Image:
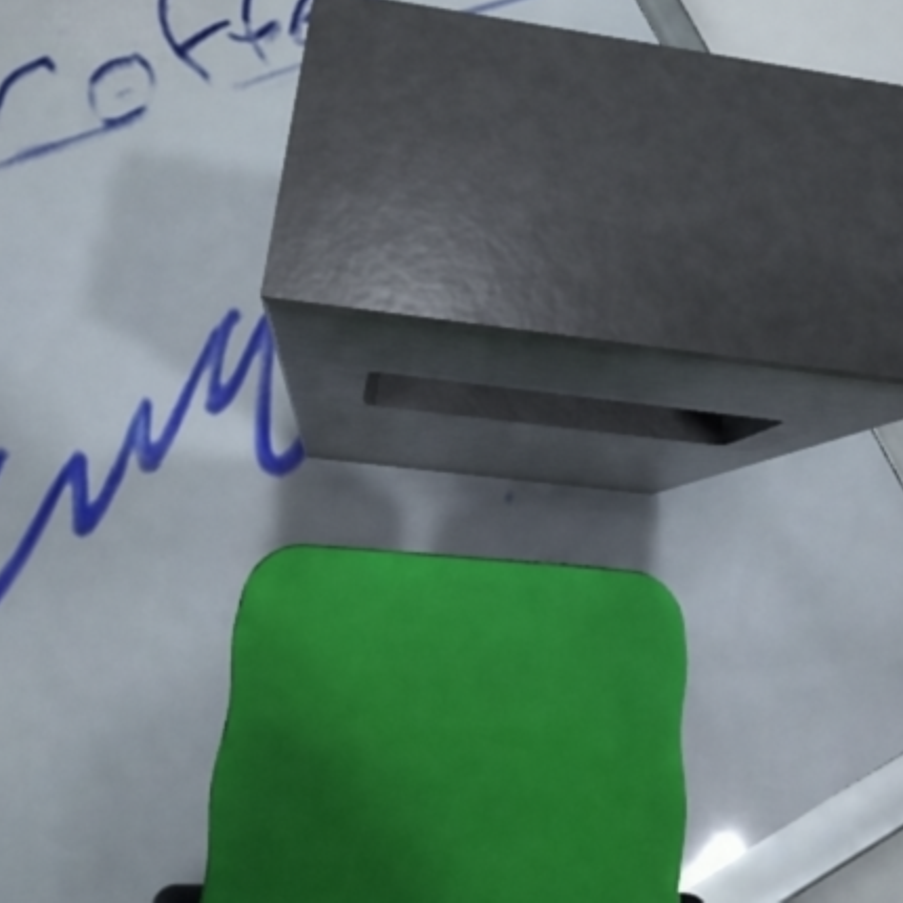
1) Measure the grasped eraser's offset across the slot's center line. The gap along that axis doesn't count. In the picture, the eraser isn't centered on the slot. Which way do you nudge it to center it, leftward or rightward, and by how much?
Rightward, 12.4 mm

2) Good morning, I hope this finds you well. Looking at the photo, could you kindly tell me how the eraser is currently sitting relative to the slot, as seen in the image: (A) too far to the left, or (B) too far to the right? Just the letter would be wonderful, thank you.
A

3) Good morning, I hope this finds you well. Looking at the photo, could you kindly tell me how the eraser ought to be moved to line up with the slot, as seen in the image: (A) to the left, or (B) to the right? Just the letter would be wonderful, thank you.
B

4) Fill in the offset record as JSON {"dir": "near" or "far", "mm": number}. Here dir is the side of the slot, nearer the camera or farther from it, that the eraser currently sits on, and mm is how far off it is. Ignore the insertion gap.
{"dir": "near", "mm": 5.4}

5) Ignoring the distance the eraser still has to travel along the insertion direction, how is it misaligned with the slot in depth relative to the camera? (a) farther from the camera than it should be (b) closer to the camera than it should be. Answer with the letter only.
b

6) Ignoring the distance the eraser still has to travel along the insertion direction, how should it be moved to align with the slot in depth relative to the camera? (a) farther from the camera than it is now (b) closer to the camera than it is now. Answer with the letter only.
a
